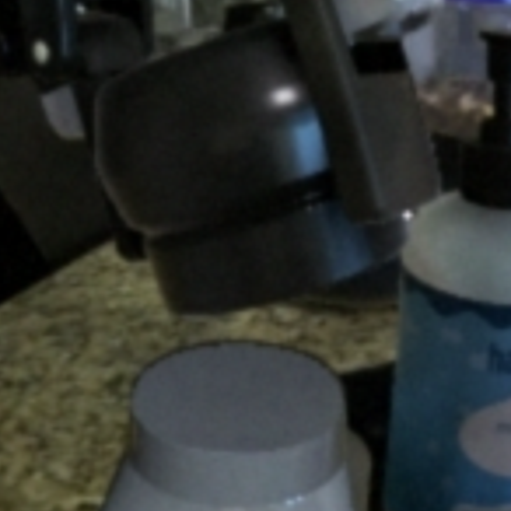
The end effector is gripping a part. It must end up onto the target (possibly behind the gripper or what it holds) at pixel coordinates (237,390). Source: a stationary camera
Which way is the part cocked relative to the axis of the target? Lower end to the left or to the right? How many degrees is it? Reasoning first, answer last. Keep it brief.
Lower end at (288, 270)
30 mm back along its center line: (233, 111)
If it were straight, that would be at (282, 108)
The difference has a component of 49.0 px to the left
At about 5.73 px/mm, that's 49.0 / 5.73 = 8.6 mm
Its top leans asin(8.6 / 30) = 17° that way, so its lower end points to the right
=> Right, 17°
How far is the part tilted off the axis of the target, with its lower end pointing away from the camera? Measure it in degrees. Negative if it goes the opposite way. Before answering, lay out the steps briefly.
If it were straight, the part would be seen about 67° from end-on
It's seen about 78° from end-on
Its top leans 78 - 67 = 11° further from the camera, so its lower end points nearer to the camera
=> -11
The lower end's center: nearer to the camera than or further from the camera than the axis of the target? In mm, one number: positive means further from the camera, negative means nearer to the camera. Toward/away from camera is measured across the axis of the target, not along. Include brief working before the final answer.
Lower end at (288, 270), target at (237, 390)
Gap along the axis ≈ 22.5 mm
Pushed straight on, it lands at (287, 378)
Its miss has a component of 12.0 px further from the camera
Scale that way ≈ 2.66 px/mm
Offset = 12.0 / 2.66 = 4.5 mm
=> +4.5
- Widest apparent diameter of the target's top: 217 px
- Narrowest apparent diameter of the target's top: 114 px
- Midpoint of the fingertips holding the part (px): (276, 248)
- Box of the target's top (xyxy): [128, 338, 345, 453]
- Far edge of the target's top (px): (239, 338)
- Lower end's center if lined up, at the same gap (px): (234, 281)
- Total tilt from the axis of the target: 20°
